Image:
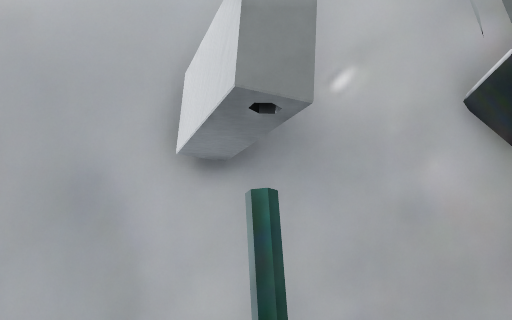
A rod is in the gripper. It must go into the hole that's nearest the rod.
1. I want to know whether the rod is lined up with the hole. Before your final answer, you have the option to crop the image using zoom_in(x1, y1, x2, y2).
zoom_in(140, 10, 450, 320)
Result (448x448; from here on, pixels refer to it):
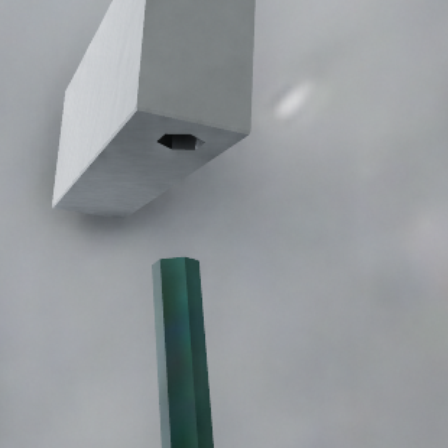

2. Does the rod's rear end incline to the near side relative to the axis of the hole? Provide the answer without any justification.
yes

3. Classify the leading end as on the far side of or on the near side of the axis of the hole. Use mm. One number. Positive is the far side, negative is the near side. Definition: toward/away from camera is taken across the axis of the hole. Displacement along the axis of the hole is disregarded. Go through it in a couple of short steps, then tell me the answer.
Leading end at (175, 262), hole at (180, 142)
Gap along the axis ≈ 21.2 mm
Pushed straight in, it lands at (183, 143)
Its miss has a component of 0.8 px to the far side
Scale that way ≈ 2.08 px/mm
Offset = 0.8 / 2.08 = 0.4 mm
Final answer: 0.4

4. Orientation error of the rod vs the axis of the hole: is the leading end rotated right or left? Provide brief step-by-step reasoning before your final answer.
Leading end at (175, 262)
20 mm back along its center line: (183, 387)
If it were straight, that would be at (167, 387)
The difference has a component of 16.2 px right
At about 6.36 px/mm, that's 16.2 / 6.36 = 2.5 mm
Its rear end leans asin(2.5 / 20) = 7° that way, so its leading end points left
Final answer: left
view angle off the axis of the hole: 69 deg
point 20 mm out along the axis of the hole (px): (173, 254)
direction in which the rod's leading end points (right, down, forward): [-0.06, -0.95, 0.31]
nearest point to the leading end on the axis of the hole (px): (172, 262)
